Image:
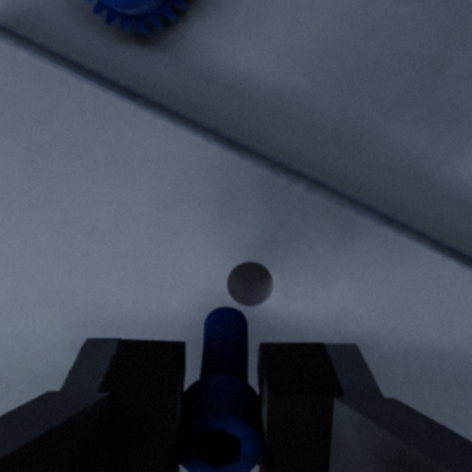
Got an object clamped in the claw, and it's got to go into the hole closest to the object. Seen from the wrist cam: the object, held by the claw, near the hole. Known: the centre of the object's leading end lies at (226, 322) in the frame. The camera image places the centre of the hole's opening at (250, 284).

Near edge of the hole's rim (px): (252, 262)
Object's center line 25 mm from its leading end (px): (219, 431)
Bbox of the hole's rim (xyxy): [227, 262, 272, 305]
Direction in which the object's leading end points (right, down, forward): [0.02, -0.37, 0.93]
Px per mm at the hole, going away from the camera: 4.8
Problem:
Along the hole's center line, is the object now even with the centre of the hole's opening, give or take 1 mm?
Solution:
No
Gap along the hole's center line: 11.1 mm
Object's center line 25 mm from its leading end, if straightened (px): (216, 393)
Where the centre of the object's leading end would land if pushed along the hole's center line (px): (229, 300)
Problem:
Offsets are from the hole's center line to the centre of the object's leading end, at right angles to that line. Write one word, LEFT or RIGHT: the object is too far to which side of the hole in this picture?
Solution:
LEFT
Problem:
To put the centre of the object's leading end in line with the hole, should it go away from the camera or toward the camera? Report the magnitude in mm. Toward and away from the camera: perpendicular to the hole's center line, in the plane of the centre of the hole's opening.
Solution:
Toward, 3.9 mm
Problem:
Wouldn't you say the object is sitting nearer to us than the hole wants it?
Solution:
No
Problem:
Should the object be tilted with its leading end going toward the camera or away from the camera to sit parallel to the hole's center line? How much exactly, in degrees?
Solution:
Away, 14°
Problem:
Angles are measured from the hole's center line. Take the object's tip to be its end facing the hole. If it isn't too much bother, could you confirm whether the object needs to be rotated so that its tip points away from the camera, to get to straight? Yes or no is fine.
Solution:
Yes
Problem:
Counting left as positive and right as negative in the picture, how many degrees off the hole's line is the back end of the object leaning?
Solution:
-2°
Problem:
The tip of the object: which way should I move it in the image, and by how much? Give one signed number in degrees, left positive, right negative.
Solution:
-2°
